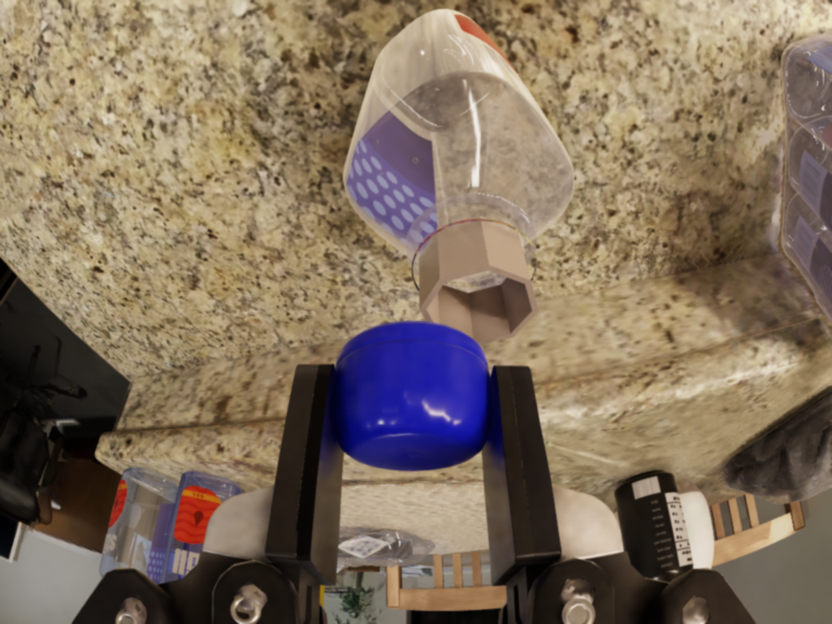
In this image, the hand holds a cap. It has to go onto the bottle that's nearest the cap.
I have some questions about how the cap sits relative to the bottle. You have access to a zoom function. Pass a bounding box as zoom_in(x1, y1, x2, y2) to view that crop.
zoom_in(160, 100, 610, 550)
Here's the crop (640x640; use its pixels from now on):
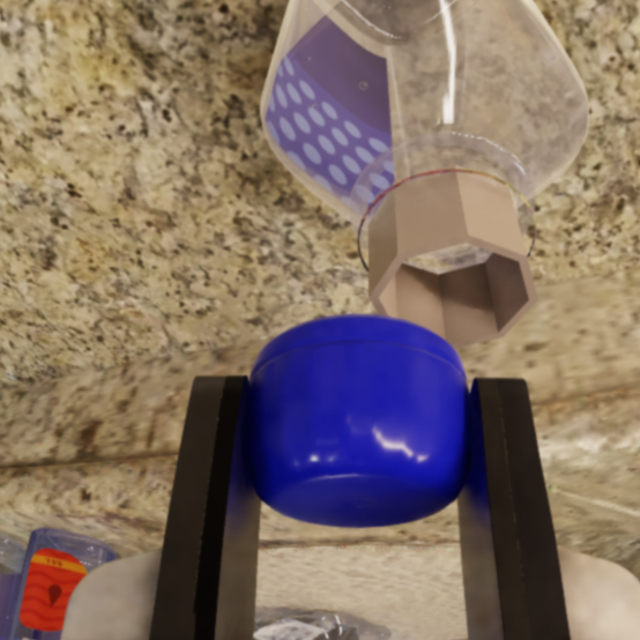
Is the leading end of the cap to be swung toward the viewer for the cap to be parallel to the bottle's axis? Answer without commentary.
No
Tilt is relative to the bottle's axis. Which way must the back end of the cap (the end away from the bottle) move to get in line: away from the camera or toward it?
Toward it
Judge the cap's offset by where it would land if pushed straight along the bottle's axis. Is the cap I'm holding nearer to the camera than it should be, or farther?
It's farther than it should be.
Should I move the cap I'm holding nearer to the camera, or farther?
I should move it nearer.
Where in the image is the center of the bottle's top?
x=455, y=298
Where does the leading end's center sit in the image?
x=357, y=371
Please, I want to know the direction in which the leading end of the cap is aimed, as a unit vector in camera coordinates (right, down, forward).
[-0.01, -0.80, 0.60]
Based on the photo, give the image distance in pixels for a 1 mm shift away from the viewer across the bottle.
4.3
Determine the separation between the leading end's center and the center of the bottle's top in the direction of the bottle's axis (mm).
10.4
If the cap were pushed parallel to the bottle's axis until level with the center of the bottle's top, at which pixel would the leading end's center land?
x=358, y=317
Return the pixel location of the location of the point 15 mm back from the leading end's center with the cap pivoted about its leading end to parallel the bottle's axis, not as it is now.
x=357, y=462
